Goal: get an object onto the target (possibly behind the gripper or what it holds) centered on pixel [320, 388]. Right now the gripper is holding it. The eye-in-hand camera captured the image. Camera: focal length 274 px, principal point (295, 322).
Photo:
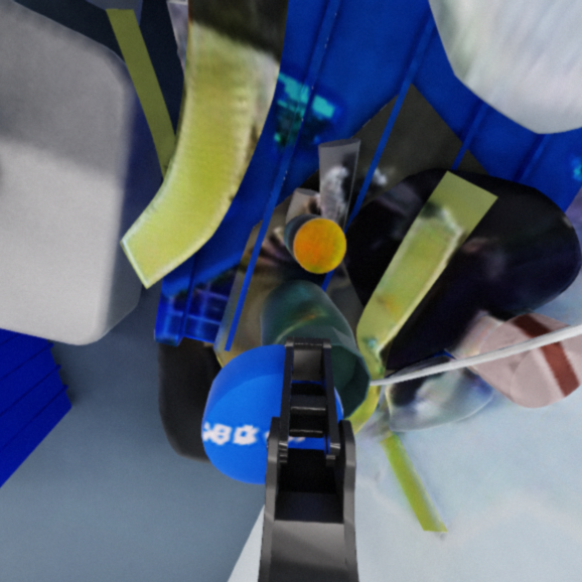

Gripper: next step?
Swing the object's tail end 3 deg to the left, pivoting on its leading end. Shift the object 30.6 mm to the right and 7.0 mm away from the viewer. Then push it straight on.
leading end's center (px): (272, 399)
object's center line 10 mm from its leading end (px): (274, 411)
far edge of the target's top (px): (327, 426)
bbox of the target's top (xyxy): [269, 342, 369, 427]
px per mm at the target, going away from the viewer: 1.3
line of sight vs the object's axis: 38 deg
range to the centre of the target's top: 18.1 cm
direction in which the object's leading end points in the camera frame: [-0.18, -0.37, 0.91]
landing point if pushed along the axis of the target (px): (271, 390)
